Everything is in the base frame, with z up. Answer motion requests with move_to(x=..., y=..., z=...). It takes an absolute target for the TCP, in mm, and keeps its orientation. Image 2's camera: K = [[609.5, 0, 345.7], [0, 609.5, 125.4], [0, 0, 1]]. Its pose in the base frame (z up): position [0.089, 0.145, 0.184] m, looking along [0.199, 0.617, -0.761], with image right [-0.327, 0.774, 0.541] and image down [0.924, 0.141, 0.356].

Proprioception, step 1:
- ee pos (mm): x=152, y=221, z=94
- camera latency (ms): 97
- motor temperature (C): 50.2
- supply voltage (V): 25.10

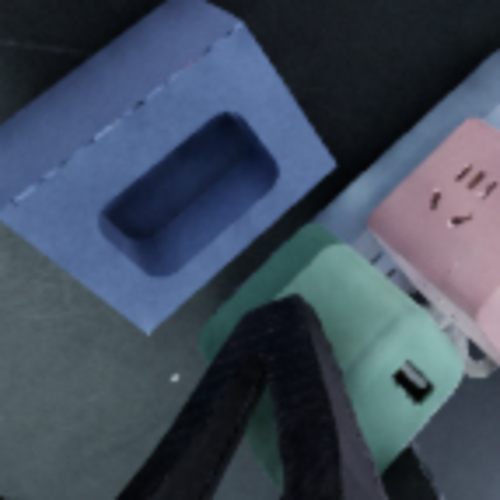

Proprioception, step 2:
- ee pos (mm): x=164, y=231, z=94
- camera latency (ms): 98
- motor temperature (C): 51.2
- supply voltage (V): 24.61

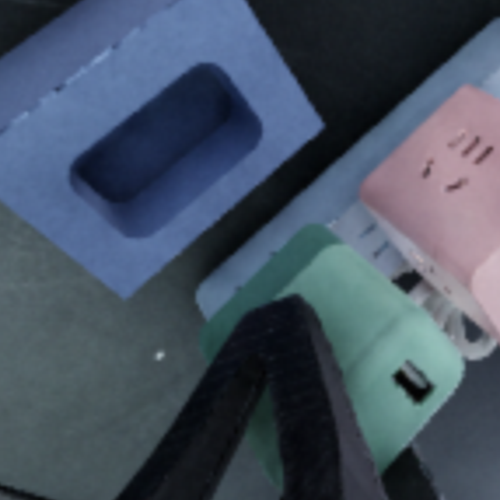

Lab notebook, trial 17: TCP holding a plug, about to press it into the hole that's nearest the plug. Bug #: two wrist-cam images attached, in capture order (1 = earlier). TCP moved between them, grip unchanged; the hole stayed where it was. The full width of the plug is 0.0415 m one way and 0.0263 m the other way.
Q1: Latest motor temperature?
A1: 51.2 C

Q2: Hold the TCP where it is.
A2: move_to(x=164, y=231, z=94)
